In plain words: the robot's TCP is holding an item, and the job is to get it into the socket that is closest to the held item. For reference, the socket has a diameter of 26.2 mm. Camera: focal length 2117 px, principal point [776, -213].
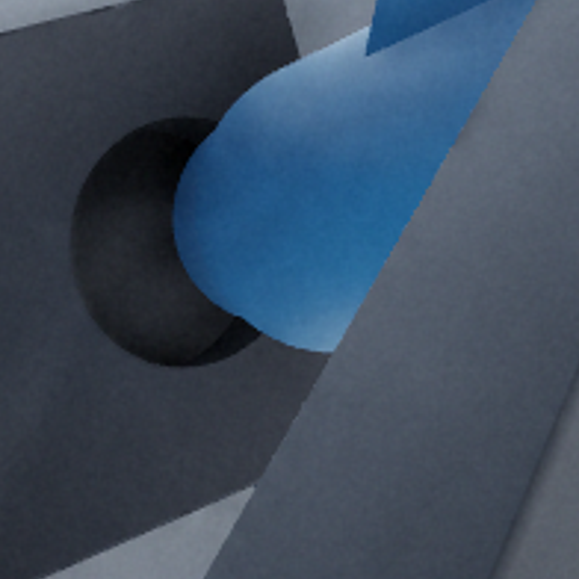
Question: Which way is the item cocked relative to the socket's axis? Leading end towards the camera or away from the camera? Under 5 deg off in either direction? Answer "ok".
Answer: away
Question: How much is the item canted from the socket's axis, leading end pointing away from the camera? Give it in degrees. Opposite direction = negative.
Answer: 12
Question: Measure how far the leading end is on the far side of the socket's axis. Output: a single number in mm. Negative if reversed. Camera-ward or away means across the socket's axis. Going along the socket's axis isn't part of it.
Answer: 9
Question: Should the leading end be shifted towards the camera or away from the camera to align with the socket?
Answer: towards
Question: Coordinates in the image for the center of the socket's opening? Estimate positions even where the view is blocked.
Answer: [189, 240]
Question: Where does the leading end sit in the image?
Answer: [275, 214]
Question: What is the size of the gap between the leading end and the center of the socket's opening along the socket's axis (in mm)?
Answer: 3 mm
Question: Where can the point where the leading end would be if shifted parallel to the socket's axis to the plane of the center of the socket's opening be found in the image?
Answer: [263, 217]
